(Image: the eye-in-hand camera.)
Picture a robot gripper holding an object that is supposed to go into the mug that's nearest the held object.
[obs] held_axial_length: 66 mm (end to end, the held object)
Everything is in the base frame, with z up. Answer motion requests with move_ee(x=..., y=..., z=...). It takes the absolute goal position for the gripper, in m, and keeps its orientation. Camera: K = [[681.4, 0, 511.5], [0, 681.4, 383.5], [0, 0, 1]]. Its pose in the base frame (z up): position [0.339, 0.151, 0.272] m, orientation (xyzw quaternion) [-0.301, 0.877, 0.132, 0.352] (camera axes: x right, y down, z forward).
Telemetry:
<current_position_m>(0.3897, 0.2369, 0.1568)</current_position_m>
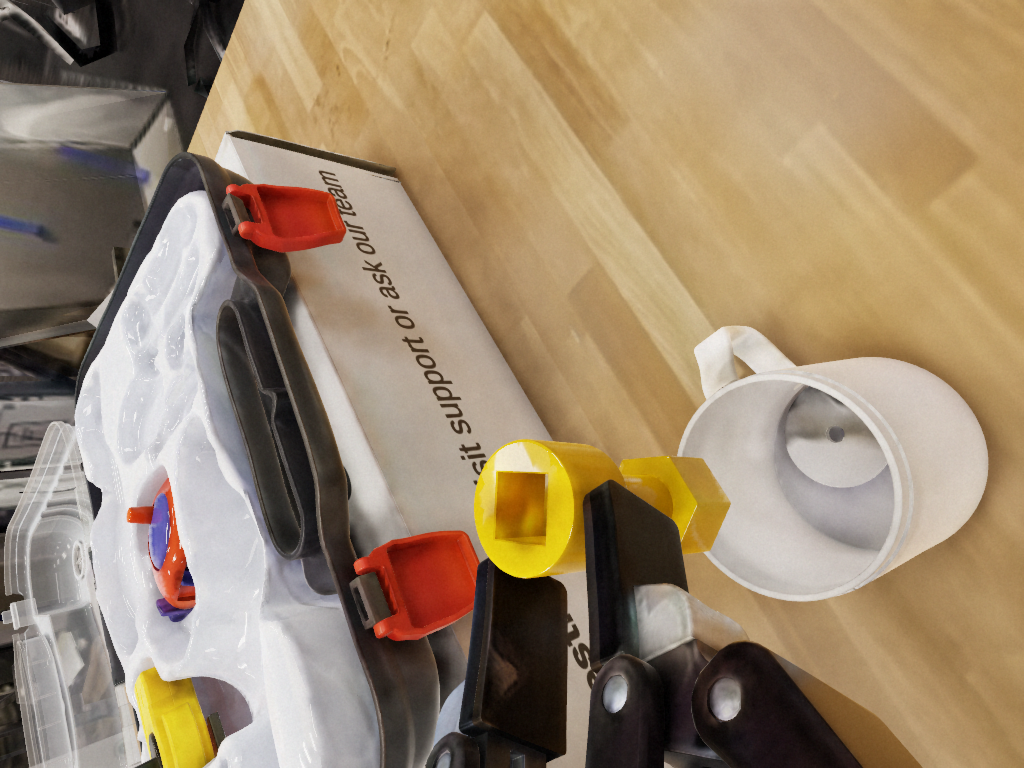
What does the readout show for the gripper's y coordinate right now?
0.2369
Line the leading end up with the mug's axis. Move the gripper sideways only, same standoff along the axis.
move_ee(x=0.3786, y=0.2223, z=0.1568)
